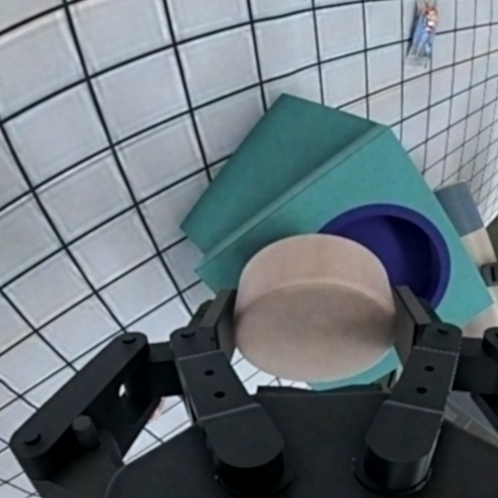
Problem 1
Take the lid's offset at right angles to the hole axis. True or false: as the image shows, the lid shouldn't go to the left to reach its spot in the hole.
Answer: True

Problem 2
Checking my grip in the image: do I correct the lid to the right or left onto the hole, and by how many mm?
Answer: Right, 29.4 mm

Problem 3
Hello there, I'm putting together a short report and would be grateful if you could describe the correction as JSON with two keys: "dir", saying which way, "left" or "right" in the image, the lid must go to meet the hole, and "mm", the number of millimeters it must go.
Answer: {"dir": "right", "mm": 29.4}

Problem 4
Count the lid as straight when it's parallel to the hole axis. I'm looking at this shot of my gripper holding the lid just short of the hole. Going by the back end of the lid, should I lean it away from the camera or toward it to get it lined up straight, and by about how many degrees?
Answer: Toward the camera, 15°

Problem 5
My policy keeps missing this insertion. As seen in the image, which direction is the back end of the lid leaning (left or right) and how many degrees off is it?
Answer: Left, 4 degrees

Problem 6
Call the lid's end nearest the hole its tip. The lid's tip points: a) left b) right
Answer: b

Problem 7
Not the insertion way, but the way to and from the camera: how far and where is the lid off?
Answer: 12.9 mm too close to the camera

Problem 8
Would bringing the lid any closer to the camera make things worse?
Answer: Yes
